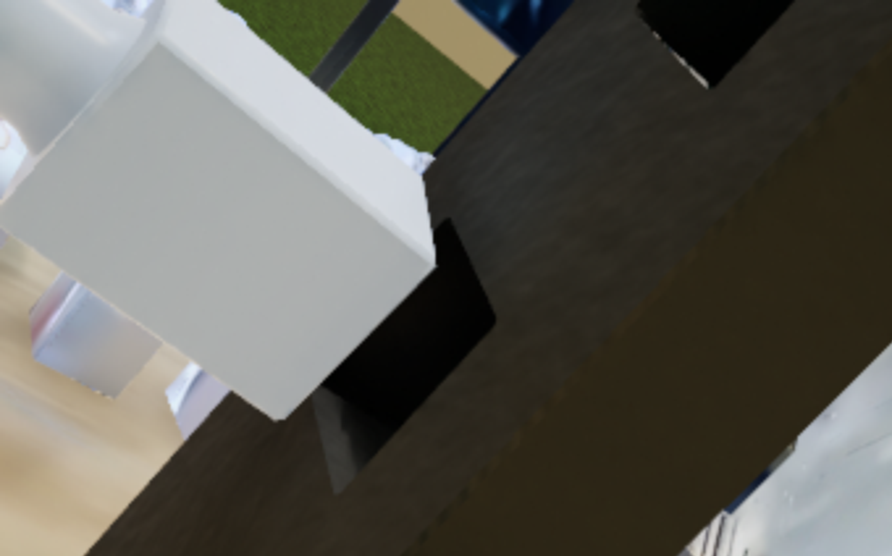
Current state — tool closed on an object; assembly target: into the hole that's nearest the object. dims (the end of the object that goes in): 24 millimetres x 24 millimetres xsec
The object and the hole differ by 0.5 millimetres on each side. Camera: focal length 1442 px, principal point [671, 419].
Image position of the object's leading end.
[356, 297]
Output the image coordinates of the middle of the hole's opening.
[394, 349]
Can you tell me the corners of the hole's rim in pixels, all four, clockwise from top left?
[448, 214], [498, 321], [335, 498], [306, 373]
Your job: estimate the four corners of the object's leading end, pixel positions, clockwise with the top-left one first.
[426, 179], [441, 264], [279, 427], [285, 325]
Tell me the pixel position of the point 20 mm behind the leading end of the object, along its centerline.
[201, 176]
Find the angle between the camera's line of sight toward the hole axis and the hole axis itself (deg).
65°
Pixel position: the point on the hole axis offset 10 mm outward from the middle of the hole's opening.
[319, 300]
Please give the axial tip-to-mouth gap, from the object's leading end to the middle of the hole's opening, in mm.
5.0 mm
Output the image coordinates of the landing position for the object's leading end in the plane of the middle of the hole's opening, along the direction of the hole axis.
[392, 321]
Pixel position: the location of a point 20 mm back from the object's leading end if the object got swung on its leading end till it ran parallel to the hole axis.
[197, 190]
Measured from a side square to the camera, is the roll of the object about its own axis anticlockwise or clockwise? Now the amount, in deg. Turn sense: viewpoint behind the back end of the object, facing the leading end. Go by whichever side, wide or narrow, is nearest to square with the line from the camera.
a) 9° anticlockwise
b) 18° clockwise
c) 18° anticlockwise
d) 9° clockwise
b
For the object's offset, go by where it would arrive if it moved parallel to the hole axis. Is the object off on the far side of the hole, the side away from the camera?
Yes
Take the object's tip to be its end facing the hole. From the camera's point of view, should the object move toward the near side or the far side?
Toward the near side.
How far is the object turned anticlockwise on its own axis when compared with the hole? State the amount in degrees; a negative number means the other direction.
-2
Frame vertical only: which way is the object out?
Toward the top
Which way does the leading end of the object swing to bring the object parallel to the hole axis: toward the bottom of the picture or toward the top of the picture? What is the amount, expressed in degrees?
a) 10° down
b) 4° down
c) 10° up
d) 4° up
d
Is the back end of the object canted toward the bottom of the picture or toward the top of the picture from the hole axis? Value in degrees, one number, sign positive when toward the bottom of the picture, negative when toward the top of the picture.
-4
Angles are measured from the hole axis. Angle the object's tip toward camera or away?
away
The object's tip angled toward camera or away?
toward
